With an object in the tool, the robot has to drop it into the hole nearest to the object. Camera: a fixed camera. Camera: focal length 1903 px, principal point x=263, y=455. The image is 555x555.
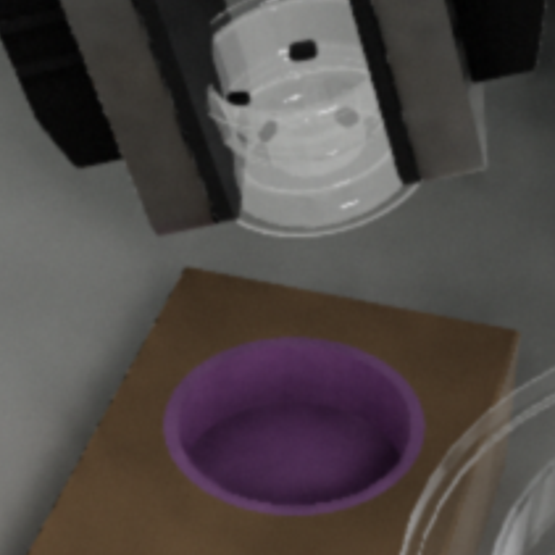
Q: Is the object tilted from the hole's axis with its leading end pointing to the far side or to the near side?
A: far side

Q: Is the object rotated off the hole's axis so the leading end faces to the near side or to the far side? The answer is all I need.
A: far side

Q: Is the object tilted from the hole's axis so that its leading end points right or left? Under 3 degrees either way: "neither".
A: right

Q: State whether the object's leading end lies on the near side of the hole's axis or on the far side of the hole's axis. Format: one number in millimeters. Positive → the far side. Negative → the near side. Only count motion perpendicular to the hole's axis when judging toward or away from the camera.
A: 3.1
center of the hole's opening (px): x=294, y=422
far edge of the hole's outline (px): x=295, y=345
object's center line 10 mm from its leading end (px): x=300, y=67
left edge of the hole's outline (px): x=177, y=420
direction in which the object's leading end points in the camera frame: [0.20, 0.67, 0.71]
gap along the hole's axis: 25.9 mm
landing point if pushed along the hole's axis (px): x=318, y=399
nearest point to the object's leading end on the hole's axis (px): x=295, y=188
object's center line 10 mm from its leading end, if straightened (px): x=324, y=62
